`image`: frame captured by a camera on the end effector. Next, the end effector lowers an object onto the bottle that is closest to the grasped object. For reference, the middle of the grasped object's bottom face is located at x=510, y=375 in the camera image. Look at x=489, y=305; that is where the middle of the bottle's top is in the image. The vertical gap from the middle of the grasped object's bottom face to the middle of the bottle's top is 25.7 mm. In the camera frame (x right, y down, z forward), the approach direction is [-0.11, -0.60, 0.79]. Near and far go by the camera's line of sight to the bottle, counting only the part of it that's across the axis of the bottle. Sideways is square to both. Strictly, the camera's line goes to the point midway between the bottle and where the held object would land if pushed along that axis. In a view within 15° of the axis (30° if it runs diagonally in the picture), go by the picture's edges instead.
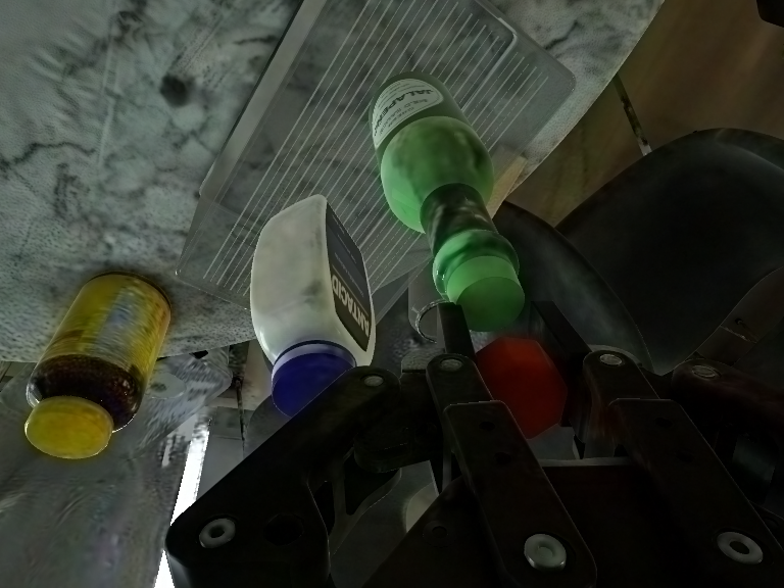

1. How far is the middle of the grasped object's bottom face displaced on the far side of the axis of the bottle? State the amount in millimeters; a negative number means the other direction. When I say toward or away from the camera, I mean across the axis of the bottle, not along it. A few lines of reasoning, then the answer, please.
Leading end at x=510, y=375, bottle at x=489, y=305
Gap along the axis ≈ 25.7 mm
Pushed straight on, it lands at x=486, y=315
Its miss has a component of 8.3 px farther from the camera
Scale that way ≈ 2.42 px/mm
Offset = 8.3 / 2.42 = 3.4 mm
Final answer: 3.4
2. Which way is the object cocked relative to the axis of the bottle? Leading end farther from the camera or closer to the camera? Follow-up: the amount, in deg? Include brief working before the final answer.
If it were straight, the object would be seen about 49° from end-on
It's seen about 34° from end-on
Its tail end leans 49 - 34 = 15° closer to the camera, so its leading end points farther from the camera
Final answer: Farther, 15°
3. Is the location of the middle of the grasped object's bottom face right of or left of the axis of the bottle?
Left
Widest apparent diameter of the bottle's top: 72 px
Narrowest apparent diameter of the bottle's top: 53 px
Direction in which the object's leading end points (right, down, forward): [-0.01, -0.39, 0.92]
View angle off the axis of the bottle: 42°
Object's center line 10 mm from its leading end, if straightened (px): x=521, y=403
